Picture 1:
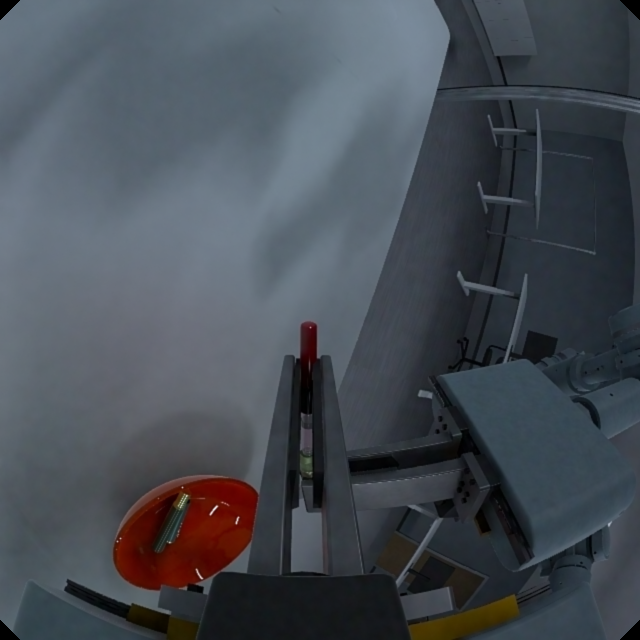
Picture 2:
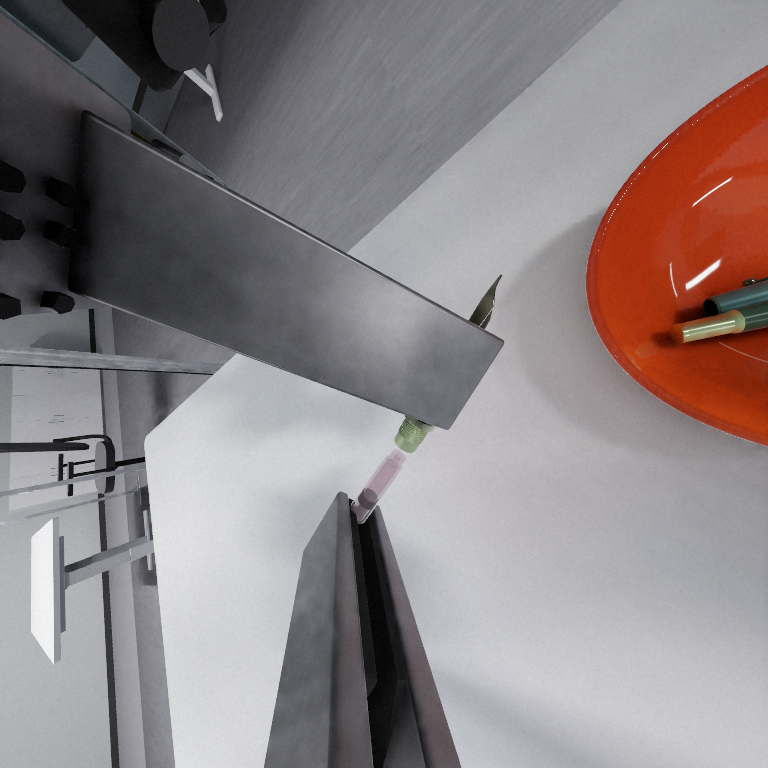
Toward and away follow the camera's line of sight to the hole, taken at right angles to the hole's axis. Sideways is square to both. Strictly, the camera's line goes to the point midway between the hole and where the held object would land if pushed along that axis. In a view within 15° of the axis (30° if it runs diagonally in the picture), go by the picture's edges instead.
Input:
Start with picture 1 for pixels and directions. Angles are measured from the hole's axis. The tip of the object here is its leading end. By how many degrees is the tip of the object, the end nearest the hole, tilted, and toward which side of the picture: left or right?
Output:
5° to the left
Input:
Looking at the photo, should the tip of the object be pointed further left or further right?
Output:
It should be pointed further right.
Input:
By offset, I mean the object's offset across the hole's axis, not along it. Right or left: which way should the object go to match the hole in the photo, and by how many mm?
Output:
Left, 0.6 mm
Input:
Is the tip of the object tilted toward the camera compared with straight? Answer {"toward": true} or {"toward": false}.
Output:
{"toward": false}
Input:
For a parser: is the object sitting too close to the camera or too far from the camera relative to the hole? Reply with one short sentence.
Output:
It is too close to the camera.
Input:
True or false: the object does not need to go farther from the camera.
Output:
False
